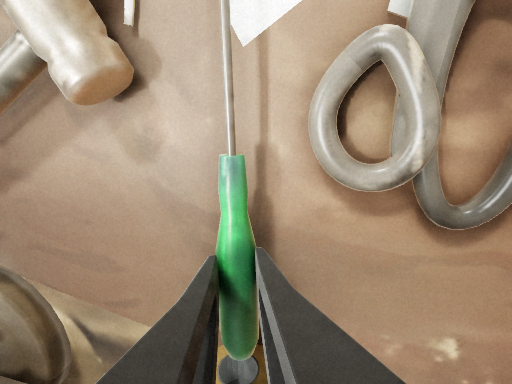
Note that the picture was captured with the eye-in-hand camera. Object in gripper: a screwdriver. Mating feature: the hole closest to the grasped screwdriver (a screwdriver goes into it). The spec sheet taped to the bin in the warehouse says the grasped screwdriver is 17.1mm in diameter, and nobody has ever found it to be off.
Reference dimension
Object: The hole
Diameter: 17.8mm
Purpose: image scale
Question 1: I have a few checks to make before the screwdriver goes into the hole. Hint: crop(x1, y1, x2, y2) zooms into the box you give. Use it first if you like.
crop(160, 214, 330, 384)
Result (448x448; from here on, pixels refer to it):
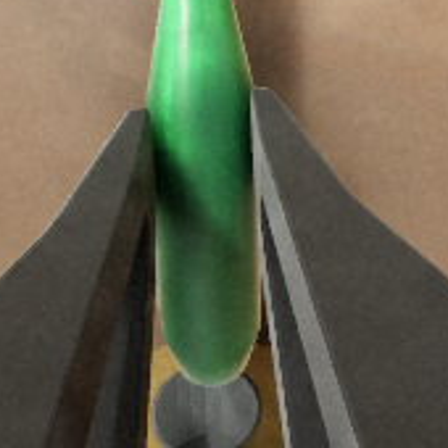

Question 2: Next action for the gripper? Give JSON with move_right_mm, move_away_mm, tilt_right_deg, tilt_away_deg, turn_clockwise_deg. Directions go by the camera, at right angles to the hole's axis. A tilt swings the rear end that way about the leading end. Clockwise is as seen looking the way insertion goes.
{"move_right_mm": -1.6, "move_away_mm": -2.4, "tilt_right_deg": 0, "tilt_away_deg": 0, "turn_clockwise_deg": 0}

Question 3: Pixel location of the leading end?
(213,360)

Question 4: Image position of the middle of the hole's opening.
(206,408)

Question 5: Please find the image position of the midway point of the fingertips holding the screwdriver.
(202,130)

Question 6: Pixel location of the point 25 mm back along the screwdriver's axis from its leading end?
(207,239)

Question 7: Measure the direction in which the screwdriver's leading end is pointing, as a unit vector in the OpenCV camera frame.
[0.02, 0.96, 0.28]

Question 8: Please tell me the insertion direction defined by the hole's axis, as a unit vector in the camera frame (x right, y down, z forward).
[0.02, 0.96, 0.28]

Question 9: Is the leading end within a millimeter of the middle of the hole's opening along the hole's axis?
no

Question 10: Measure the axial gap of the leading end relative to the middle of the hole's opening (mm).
8 mm

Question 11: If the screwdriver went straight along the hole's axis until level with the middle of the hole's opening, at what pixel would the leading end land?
(215,395)
